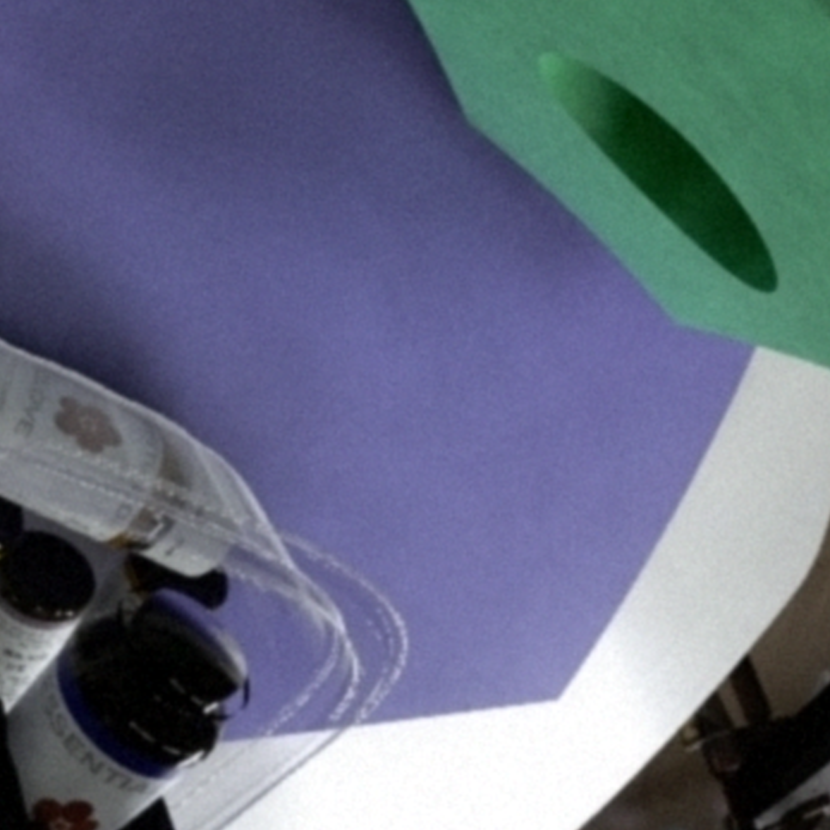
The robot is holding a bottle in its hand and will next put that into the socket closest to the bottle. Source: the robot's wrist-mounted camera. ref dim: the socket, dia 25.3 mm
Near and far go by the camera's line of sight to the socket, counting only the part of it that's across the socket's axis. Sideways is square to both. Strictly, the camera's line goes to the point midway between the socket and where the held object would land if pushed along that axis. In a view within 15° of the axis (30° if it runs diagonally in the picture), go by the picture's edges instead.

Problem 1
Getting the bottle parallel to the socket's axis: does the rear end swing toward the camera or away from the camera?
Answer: away

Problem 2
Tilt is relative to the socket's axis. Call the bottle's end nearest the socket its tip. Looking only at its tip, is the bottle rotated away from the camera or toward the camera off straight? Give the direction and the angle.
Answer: Away from the camera, 10.1°

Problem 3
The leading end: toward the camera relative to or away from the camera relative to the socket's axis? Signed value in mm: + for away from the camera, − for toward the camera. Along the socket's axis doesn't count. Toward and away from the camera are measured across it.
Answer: 6

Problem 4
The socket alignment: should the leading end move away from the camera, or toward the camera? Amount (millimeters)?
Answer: toward, 6 mm

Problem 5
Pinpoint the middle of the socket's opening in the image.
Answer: (660, 171)

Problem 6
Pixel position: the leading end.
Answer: (198, 638)

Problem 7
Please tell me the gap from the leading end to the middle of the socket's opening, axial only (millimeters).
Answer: 72 mm

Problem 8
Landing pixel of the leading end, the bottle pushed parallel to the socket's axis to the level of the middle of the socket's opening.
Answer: (654, 184)

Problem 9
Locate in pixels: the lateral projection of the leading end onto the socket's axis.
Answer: (174, 657)

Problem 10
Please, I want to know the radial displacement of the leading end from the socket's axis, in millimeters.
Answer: 6 mm
